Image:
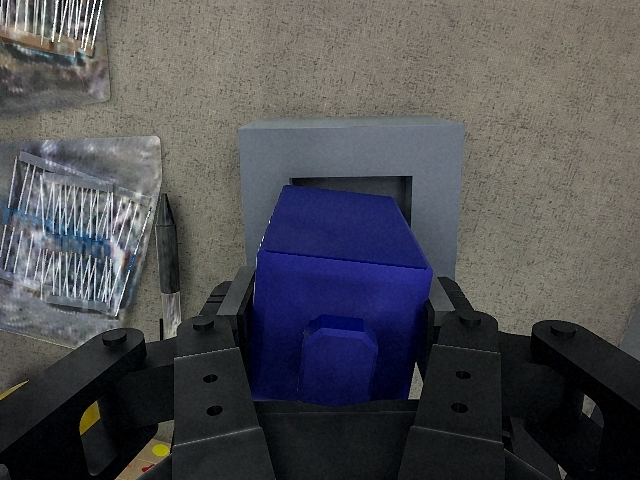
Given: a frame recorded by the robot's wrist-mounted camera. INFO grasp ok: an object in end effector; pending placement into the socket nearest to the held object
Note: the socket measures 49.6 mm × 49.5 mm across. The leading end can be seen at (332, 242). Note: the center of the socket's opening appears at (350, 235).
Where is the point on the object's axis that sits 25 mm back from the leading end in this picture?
(332, 265)

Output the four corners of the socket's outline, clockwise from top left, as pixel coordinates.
(288, 177), (412, 174), (409, 290), (293, 292)

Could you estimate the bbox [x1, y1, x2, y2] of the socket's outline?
[288, 174, 412, 292]

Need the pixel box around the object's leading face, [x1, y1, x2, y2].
[273, 183, 394, 297]

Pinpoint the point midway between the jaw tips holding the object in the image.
(335, 298)

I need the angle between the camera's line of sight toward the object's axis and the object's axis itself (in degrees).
19

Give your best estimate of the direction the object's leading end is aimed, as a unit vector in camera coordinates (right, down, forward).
[0.01, -0.32, 0.95]

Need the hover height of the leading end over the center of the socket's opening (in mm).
2.4

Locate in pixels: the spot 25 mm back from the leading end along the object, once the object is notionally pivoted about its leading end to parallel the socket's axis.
(333, 263)

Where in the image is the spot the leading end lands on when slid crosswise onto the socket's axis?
(351, 237)

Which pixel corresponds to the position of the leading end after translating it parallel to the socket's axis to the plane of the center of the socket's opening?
(332, 241)

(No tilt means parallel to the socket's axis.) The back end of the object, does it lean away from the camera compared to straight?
Yes

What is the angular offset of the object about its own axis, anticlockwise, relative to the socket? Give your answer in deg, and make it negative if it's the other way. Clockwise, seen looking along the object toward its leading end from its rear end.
-8

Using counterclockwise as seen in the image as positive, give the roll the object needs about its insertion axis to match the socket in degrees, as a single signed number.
8

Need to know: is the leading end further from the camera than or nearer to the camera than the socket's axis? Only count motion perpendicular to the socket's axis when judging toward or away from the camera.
Further

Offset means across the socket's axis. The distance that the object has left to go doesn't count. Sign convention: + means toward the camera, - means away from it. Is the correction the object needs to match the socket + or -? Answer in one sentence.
The correction is +.

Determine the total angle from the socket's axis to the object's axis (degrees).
2
